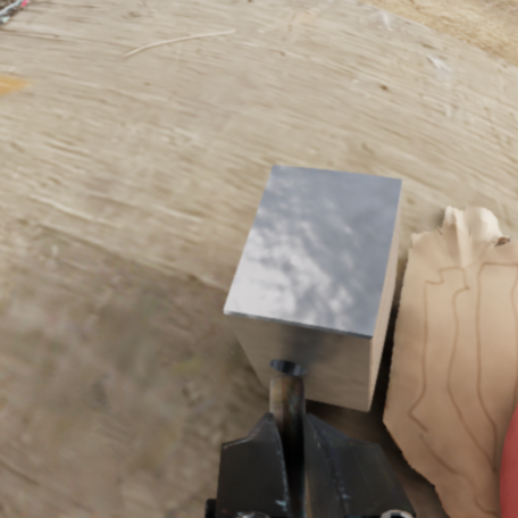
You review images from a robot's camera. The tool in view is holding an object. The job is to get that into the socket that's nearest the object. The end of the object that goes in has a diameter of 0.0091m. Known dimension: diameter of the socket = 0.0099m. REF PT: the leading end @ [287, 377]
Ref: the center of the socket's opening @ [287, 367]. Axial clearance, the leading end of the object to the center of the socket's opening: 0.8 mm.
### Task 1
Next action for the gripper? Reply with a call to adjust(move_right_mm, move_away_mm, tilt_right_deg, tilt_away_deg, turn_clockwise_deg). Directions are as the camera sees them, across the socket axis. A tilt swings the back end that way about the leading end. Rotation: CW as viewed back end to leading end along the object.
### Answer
adjust(-0.6, -5.0, -15, 0, 0)
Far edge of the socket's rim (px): [286, 373]
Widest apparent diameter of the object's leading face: 33 px
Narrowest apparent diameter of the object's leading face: 10 px
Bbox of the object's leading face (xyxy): [270, 371, 303, 382]
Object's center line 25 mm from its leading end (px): [287, 470]
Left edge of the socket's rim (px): [268, 362]
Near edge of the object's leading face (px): [288, 371]
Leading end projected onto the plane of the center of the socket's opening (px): [288, 374]
